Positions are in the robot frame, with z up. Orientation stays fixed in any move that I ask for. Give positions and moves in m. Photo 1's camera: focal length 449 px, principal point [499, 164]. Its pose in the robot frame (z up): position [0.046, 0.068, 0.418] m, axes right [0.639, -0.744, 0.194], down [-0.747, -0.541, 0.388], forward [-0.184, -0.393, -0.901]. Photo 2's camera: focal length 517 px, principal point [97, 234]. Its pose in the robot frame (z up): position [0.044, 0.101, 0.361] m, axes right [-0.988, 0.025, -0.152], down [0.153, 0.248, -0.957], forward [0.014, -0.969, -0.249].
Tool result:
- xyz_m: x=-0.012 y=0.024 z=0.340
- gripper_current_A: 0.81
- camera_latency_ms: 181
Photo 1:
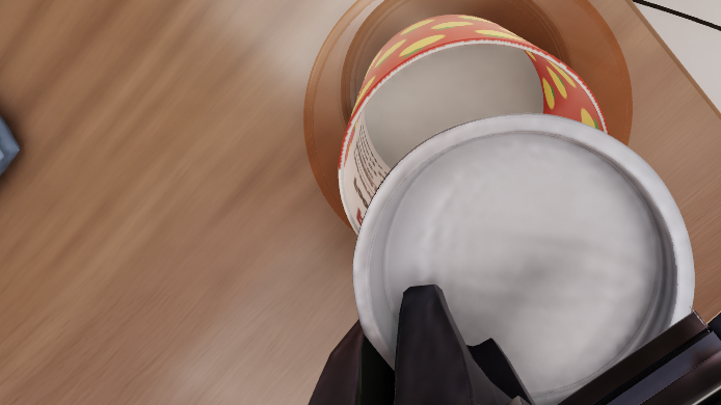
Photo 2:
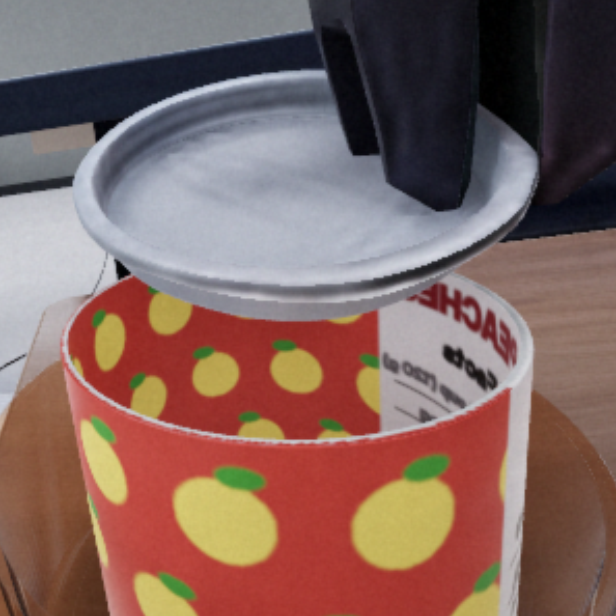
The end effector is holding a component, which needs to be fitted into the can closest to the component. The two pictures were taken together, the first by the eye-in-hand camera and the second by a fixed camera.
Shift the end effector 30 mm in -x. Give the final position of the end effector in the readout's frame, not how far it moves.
x=-0.042 y=0.024 z=0.340

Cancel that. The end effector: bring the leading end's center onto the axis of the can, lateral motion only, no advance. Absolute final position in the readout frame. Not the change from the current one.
x=-0.004 y=0.038 z=0.340

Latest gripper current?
0.81 A
